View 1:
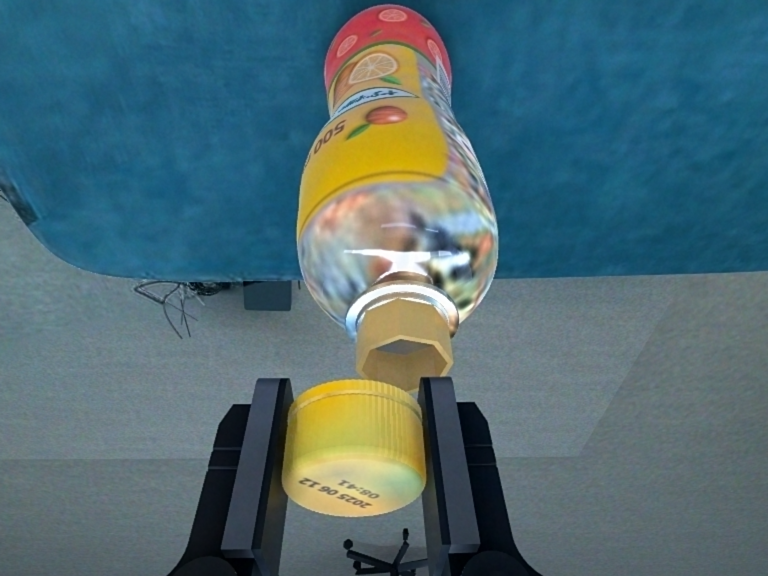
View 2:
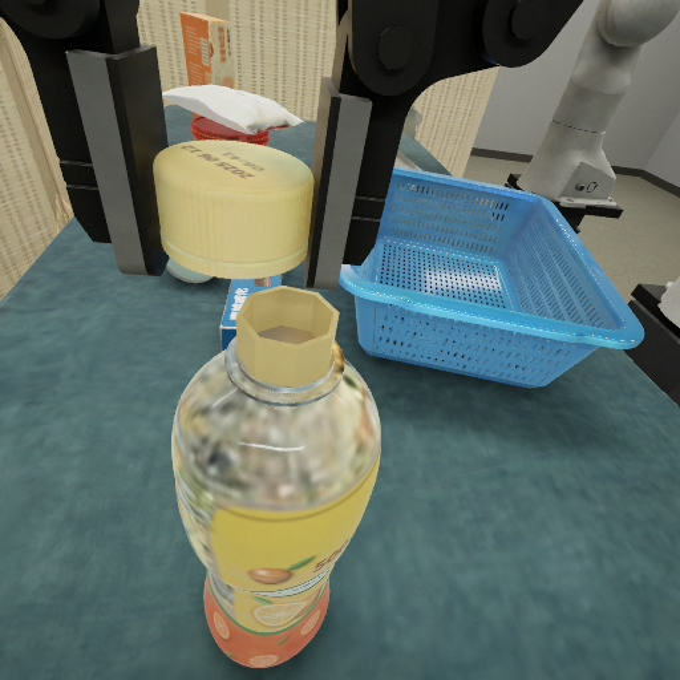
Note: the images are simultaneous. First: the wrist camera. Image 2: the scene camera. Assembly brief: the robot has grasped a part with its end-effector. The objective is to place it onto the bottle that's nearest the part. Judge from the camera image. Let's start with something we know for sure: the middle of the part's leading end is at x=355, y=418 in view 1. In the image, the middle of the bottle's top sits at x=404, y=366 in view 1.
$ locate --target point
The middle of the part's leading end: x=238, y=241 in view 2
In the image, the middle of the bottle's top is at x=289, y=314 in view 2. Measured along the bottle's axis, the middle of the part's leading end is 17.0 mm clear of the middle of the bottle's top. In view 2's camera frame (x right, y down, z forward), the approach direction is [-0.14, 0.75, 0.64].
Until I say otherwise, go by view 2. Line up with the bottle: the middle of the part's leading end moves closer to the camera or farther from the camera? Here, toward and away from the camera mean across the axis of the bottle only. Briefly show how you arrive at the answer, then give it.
View 2: leading end at x=238, y=241, bottle at x=289, y=314
View 1: leading end at x=355, y=418, bottle at x=404, y=366
Let g be the gap along the axis, d the offset away from view 2's camera, and s the offset to the right in view 2
s ≈ -12.1 mm
In view 2 it looks 14.8 mm out along the axis: 0.79 g + 0.6 d + 0.05 s = 14.8
In view 1 it looks 11.2 mm out along the axis: 0.8 g - 0.6 d + 0.04 s = 11.2
Solving: g = 17.0 mm, d = 3.2 mm
Answer: closer
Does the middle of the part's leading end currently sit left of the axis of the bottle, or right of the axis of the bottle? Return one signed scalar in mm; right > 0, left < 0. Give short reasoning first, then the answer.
Leading end at x=238, y=241, bottle at x=289, y=314
Gap along the axis ≈ 17.0 mm
Pushed straight on, it lands at x=239, y=304
Its miss has a component of 50.0 px left
Scale that way ≈ 4.13 px/mm
Offset = 50.0 / 4.13 = 12.1 mm
Answer: -12.1
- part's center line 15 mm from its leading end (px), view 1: x=354, y=481
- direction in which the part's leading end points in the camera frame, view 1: [-0.03, -0.69, 0.72]
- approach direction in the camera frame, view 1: [-0.01, -0.69, 0.72]
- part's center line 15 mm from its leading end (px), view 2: x=237, y=171
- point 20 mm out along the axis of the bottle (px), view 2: x=295, y=240
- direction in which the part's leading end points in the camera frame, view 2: [-0.15, 0.75, 0.64]
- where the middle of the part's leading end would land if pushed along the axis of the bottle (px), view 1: x=357, y=359
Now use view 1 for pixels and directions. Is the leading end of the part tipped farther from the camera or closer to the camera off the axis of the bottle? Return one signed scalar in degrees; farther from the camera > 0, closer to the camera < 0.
0
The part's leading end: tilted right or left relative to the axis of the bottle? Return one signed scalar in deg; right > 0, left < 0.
-1
